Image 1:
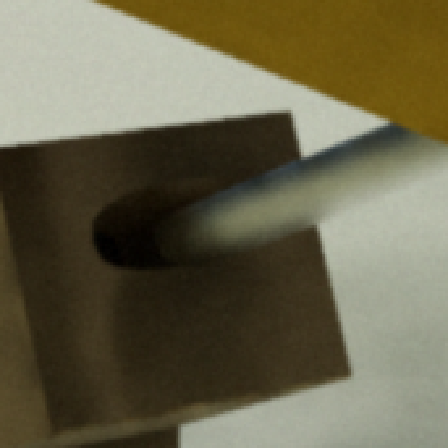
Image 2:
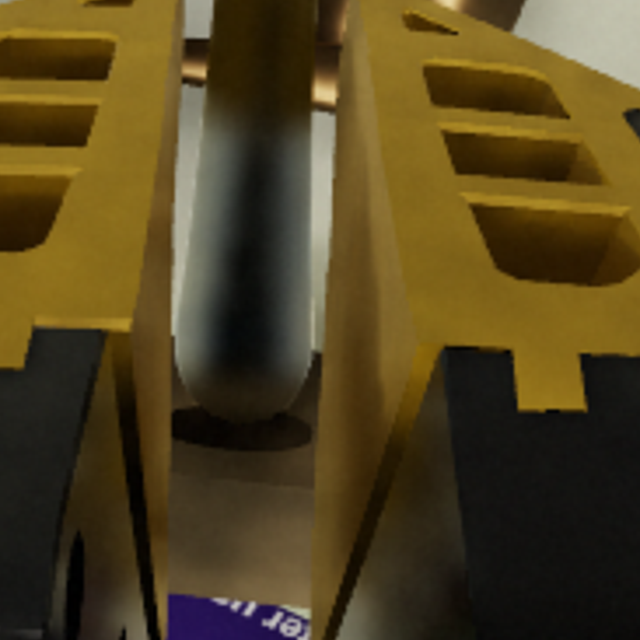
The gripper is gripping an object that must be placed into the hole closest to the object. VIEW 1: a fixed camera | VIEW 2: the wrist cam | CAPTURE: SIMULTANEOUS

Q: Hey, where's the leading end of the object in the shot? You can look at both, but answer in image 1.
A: (191, 240)
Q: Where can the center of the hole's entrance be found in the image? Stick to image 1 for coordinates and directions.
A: (180, 222)
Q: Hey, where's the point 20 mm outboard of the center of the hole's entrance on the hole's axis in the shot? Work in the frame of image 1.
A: (319, 173)
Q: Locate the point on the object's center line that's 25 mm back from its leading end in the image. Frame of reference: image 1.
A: (365, 168)
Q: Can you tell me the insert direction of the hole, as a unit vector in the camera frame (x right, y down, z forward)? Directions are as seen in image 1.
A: [-0.62, 0.24, 0.74]
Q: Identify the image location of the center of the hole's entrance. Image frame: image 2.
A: (237, 428)
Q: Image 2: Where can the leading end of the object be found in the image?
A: (239, 413)
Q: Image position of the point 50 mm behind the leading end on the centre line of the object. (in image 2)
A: (264, 93)
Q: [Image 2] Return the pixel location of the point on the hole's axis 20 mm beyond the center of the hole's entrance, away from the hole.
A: (245, 316)
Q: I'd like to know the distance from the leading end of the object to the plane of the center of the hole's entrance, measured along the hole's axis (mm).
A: 1.0 mm
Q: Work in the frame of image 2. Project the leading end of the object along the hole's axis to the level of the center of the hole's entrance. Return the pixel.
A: (239, 418)
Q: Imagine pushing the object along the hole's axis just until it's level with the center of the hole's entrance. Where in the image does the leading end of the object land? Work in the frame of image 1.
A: (185, 242)
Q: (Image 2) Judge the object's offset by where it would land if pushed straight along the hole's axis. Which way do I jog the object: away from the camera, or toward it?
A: toward
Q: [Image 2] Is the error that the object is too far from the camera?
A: Yes
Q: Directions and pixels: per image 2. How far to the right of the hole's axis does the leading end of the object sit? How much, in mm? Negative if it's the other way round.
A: 0.1
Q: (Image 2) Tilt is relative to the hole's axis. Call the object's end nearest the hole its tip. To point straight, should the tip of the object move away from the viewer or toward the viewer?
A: toward
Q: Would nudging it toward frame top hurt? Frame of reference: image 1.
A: No
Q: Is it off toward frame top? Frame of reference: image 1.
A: No
